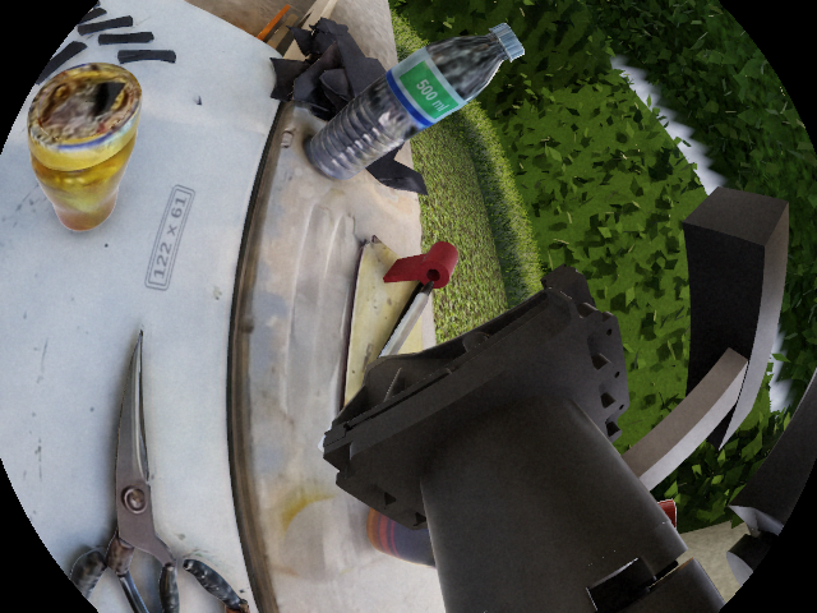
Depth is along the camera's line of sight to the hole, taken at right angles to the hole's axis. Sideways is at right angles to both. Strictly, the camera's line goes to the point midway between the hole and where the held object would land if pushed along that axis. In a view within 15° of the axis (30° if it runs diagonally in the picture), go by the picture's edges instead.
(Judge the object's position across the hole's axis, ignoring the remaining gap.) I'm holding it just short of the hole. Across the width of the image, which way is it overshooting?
To the right.

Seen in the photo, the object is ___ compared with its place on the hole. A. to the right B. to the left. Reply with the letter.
A

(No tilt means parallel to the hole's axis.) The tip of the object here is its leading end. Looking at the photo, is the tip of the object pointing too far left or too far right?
It's pointing too far right.

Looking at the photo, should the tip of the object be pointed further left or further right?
It should be pointed further left.

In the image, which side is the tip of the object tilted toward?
Right

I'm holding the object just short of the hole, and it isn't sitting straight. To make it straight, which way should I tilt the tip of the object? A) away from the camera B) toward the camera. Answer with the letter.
A
